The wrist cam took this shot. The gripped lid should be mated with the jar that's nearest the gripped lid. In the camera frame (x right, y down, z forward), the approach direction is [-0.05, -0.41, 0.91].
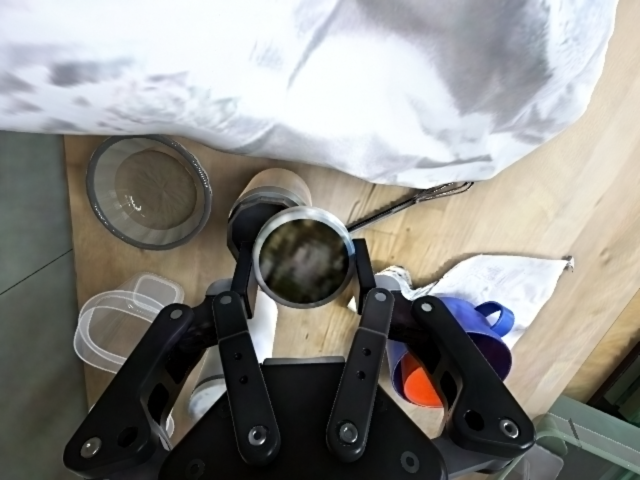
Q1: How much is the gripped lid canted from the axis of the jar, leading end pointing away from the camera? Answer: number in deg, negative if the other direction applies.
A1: 6
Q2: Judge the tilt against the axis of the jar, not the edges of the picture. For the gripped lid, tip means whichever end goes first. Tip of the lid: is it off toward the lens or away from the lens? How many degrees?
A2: Away from the lens, 6°
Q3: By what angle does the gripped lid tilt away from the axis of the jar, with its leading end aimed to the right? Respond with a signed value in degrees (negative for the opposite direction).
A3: 0
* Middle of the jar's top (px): x=268, y=239
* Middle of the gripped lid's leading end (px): x=304, y=254
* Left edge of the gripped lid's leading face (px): x=253, y=249
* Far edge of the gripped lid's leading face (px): x=298, y=299
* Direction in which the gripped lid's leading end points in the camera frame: [-0.07, -0.32, 0.95]
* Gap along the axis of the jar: 15.3 mm
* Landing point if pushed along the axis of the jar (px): x=304, y=243
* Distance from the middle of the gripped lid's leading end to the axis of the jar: 21.2 mm
